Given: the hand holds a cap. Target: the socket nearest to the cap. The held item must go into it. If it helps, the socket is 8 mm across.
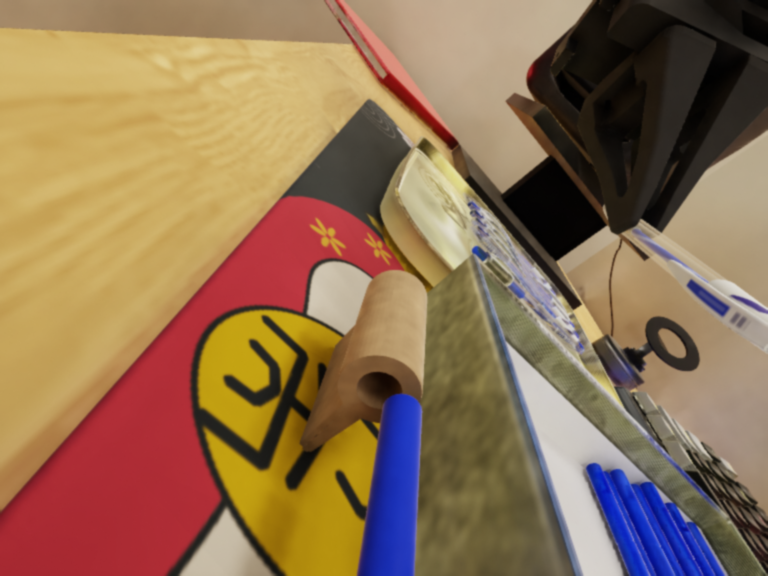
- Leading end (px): [402, 407]
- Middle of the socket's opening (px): [379, 390]
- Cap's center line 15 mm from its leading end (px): [394, 485]
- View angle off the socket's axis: 40°
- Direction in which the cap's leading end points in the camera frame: [0.11, -0.48, 0.87]
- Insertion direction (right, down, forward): [0.11, -0.44, 0.89]
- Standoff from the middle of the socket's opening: 3.6 mm
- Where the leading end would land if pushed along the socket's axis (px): [403, 393]
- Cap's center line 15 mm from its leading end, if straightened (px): [394, 481]

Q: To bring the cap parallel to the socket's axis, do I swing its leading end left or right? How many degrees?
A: 0°

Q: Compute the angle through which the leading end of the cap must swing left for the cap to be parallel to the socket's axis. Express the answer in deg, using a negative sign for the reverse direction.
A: 0

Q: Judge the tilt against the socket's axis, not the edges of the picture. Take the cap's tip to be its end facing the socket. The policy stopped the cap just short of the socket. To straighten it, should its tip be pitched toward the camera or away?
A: Its tip should be pitched away from the camera.
